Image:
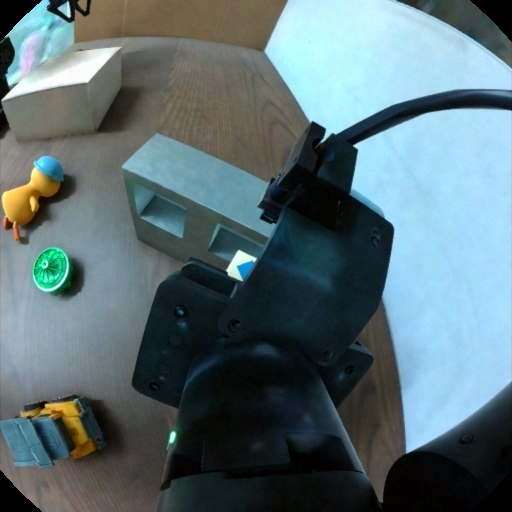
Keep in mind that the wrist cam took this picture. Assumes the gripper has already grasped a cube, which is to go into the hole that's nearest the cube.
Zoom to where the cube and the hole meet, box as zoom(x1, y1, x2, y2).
zoom(180, 180, 370, 370)
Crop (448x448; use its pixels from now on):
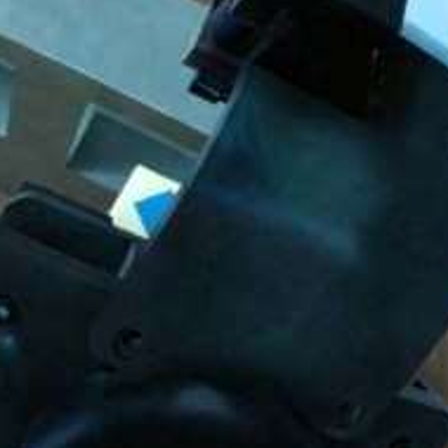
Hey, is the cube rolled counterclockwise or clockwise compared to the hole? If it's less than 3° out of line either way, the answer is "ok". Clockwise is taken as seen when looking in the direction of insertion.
ok
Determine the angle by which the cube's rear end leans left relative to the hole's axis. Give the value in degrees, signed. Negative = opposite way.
0
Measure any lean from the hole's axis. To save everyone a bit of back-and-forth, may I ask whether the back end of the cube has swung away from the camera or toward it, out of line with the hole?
Away
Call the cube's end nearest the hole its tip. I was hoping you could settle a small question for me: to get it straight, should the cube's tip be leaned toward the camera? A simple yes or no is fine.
No
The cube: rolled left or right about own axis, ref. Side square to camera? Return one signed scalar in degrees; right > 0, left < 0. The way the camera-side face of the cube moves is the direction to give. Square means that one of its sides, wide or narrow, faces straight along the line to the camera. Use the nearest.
11
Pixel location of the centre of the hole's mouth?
(139, 168)
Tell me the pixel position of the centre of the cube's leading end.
(186, 222)
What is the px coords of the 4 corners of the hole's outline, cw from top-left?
(88, 100), (231, 171), (179, 222), (64, 167)
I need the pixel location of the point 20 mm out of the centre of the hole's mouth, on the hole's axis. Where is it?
(118, 216)
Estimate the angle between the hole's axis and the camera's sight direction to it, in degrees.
61°
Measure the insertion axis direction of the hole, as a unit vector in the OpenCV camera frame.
[0.32, -0.81, 0.49]
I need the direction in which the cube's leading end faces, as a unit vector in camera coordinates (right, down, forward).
[0.32, -0.83, 0.46]
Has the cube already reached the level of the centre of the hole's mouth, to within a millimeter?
No
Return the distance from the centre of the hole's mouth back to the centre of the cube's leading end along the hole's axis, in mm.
13 mm
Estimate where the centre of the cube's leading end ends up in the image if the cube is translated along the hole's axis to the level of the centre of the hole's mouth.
(198, 190)
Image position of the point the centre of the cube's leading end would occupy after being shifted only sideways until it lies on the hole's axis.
(125, 200)
